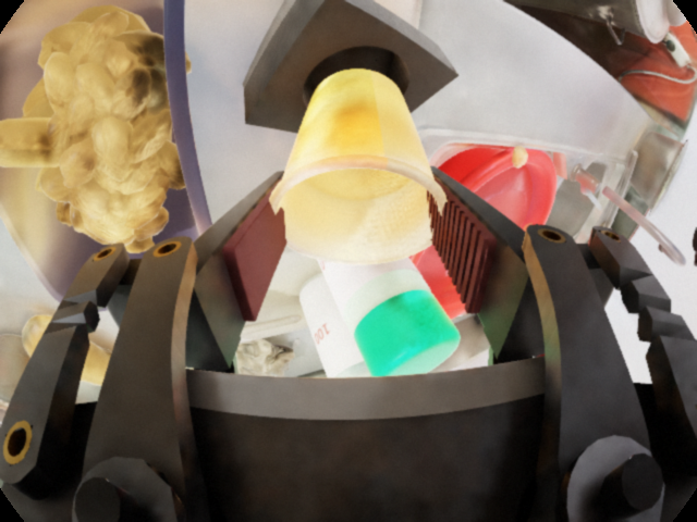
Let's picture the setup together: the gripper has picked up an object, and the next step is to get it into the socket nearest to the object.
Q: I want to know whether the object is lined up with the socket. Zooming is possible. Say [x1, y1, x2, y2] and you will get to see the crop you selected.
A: [220, 0, 500, 280]
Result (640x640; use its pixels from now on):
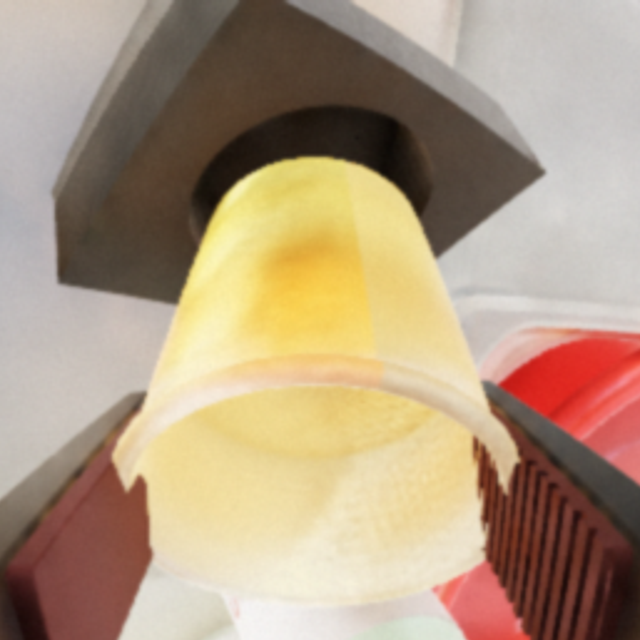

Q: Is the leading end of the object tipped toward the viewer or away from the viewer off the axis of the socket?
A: Away

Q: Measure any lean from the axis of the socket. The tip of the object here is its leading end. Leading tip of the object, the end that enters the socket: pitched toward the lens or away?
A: Away

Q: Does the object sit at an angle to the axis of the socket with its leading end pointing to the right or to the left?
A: Right

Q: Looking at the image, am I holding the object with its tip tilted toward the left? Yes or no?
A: No

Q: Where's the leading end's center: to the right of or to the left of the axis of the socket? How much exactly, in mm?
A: Left, 3.1 mm

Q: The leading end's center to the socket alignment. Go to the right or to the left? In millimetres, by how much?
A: Right, 3.1 mm
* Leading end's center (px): (314, 245)
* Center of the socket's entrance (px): (314, 203)
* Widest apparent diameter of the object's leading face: 211 px
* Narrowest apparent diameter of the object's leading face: 167 px
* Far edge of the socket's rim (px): (339, 274)
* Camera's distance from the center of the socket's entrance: 15.4 cm
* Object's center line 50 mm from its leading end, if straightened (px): (381, 443)
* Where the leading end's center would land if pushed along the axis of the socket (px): (302, 212)
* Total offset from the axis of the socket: 3.5 mm
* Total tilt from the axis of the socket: 19 deg
